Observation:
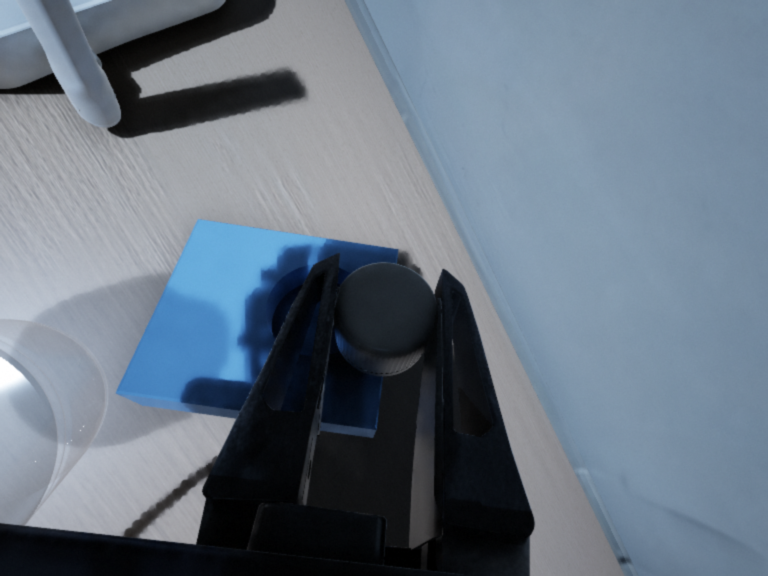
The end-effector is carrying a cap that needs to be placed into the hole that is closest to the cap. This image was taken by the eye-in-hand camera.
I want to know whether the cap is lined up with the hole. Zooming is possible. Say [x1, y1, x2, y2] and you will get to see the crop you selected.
[210, 180, 550, 520]
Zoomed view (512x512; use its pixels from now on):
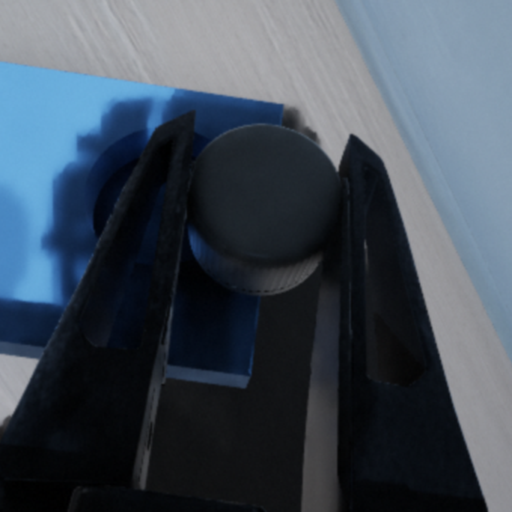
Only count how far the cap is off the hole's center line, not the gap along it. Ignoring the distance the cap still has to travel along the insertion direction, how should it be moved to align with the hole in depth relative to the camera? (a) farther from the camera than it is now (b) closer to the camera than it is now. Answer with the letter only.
a
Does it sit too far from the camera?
No.
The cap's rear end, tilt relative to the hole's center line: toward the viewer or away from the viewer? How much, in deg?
1 degree toward
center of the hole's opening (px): (163, 191)
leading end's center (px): (258, 227)
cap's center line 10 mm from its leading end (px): (262, 208)
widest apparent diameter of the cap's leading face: 139 px
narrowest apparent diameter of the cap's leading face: 128 px
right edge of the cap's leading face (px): (326, 227)
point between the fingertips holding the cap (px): (270, 143)
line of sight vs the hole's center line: 27 degrees
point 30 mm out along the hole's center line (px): (152, 115)
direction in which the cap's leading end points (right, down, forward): [-0.08, 0.48, 0.88]
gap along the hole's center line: 2 mm
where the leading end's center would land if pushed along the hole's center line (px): (257, 231)
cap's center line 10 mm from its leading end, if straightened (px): (262, 207)
